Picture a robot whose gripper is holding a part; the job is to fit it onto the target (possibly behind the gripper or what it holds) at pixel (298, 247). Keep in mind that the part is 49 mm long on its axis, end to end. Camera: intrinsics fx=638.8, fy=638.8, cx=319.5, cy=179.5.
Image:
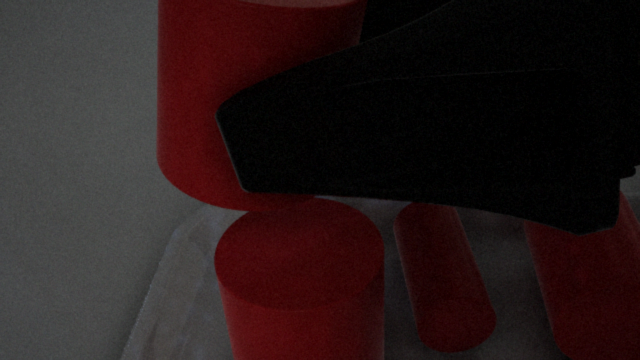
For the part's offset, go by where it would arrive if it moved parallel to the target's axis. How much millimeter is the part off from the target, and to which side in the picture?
10.6 mm to the left
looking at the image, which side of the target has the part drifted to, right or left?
left
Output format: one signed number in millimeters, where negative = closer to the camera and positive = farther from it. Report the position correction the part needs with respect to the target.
-11.7
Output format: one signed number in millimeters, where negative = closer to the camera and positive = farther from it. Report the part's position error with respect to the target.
11.7
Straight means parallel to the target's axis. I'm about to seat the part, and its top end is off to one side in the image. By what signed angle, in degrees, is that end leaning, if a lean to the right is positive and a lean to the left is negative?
12°
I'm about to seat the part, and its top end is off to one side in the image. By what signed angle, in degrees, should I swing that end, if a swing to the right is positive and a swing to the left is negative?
-12°
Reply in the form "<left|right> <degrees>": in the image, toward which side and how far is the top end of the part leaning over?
right 12
